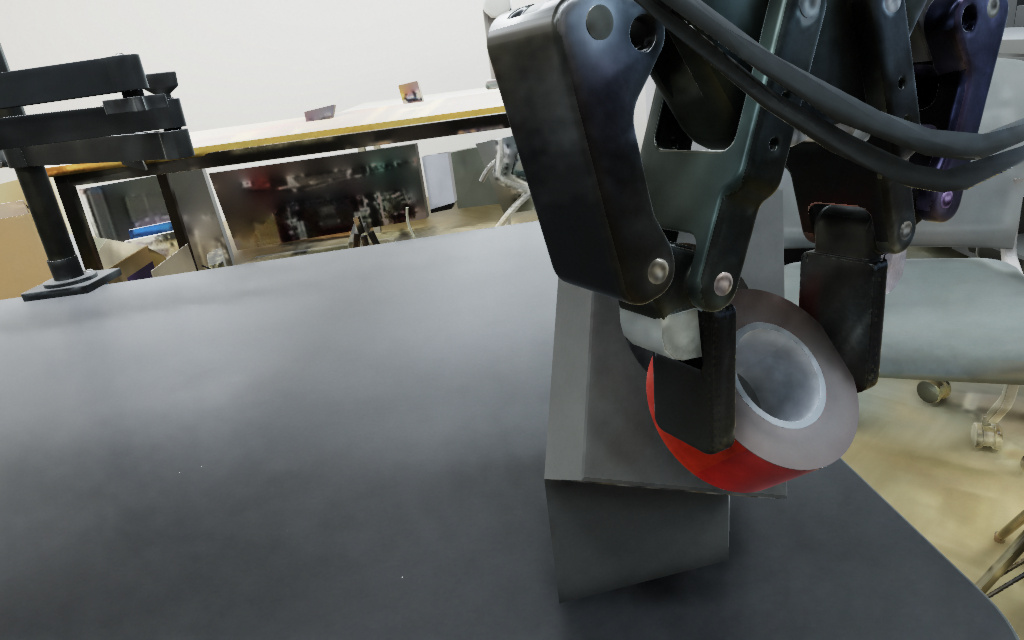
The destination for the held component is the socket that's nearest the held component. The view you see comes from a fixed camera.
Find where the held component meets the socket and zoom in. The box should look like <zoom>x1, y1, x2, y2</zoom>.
<zoom>340, 20, 950, 630</zoom>
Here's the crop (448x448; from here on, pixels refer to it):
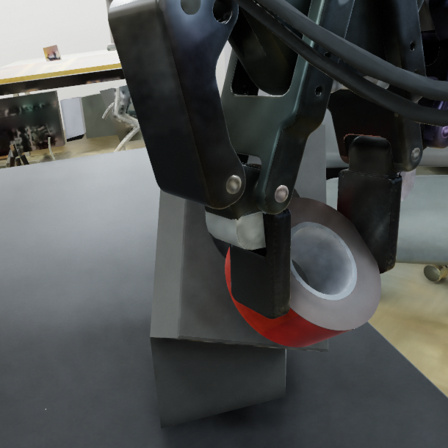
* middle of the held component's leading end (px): (282, 282)
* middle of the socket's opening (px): (258, 218)
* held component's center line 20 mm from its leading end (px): (313, 264)
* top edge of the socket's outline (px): (241, 164)
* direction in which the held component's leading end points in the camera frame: [-0.32, 0.45, 0.84]
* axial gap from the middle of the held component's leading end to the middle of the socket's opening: 24.5 mm
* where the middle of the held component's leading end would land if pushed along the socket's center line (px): (249, 287)
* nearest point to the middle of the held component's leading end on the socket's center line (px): (290, 206)
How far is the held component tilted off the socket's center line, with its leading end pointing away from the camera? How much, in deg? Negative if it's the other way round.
-6.2
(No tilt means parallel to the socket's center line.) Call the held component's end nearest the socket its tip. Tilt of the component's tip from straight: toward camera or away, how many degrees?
Toward, 6.2°
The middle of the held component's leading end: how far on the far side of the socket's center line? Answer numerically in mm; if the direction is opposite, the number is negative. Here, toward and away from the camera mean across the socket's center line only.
-14.8
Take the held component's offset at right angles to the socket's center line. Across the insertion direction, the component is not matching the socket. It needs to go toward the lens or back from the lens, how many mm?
Back from the lens, 14.8 mm.
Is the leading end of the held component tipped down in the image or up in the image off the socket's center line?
down
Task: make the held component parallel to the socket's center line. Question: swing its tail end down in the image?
yes
